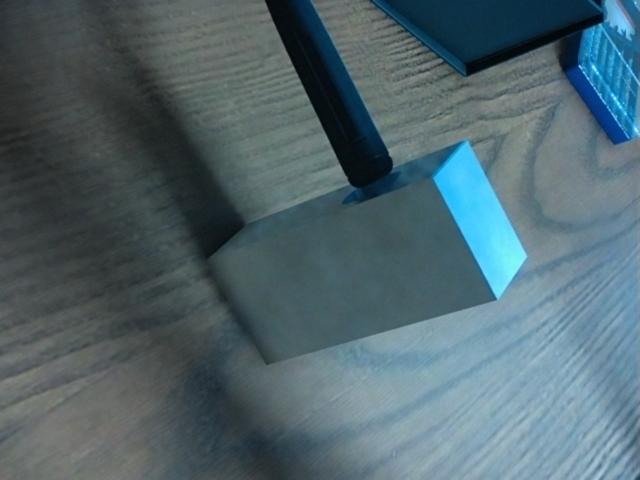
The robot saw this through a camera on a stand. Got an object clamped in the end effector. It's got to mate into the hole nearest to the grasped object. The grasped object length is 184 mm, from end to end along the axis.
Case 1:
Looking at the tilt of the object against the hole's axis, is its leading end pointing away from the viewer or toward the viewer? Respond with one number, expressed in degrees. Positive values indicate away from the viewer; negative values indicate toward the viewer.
-21
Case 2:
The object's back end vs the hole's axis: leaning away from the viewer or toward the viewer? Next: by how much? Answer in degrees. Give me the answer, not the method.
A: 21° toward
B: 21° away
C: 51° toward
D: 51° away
B
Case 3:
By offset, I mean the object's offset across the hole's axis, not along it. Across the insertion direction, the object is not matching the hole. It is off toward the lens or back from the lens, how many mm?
Toward the lens, 6 mm.
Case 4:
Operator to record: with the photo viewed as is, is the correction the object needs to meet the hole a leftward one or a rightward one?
Leftward
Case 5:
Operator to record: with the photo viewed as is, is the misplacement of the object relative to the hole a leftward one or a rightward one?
Rightward
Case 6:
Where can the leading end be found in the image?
(375, 182)
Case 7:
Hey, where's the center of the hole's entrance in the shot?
(371, 187)
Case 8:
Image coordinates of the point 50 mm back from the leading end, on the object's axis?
(310, 49)
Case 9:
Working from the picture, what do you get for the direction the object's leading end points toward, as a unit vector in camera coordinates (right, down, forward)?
[0.43, 0.89, -0.13]
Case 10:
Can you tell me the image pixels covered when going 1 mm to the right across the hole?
3.0
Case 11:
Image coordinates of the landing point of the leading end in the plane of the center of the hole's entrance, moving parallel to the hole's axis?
(378, 187)
